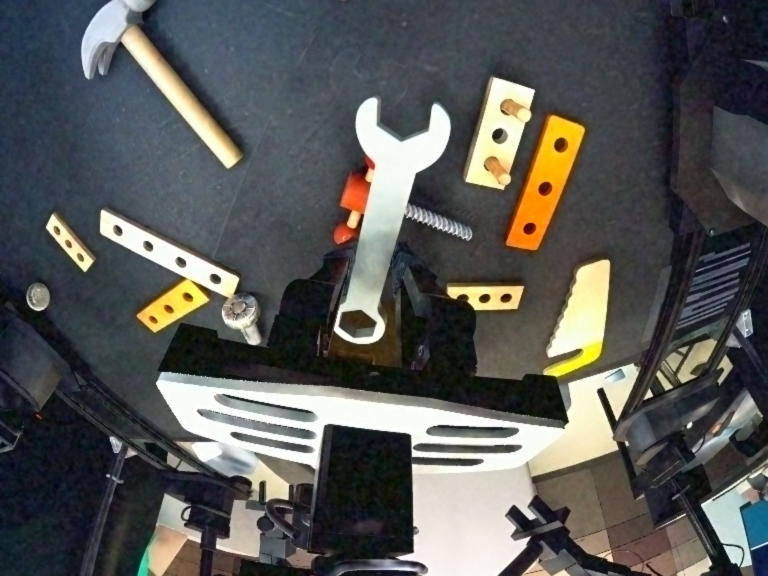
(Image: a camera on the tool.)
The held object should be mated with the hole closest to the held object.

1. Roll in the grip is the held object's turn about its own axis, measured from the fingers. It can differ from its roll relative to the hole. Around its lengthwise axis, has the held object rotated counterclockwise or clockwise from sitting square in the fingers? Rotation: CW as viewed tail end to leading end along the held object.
clockwise
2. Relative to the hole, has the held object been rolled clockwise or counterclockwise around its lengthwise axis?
clockwise
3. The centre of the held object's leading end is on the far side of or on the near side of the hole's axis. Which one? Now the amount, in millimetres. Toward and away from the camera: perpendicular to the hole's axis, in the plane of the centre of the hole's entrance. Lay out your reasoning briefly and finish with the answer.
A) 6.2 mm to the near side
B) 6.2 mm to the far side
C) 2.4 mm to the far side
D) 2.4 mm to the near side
Leading end at (354, 337), hole at (349, 357)
Gap along the axis ≈ 19.4 mm
Pushed straight in, it lands at (349, 354)
Its miss has a component of 2.5 px to the far side
Scale that way ≈ 1.03 px/mm
Offset = 2.5 / 1.03 = 2.4 mm
Answer: C
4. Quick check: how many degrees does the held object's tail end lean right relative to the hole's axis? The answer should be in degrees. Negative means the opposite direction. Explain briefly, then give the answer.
Leading end at (354, 337)
50 mm back along its center line: (366, 284)
If it were straight, that would be at (368, 284)
The difference has a component of 1.9 px left
At about 1.64 px/mm, that's 1.9 / 1.64 = 1.2 mm
Its tail end leans asin(1.2 / 50) = 1° that way, so its leading end points right
Answer: -1
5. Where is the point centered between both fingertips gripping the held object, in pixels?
(375, 244)
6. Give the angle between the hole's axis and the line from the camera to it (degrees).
39
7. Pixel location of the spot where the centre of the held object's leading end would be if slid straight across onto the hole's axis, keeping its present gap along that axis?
(354, 340)
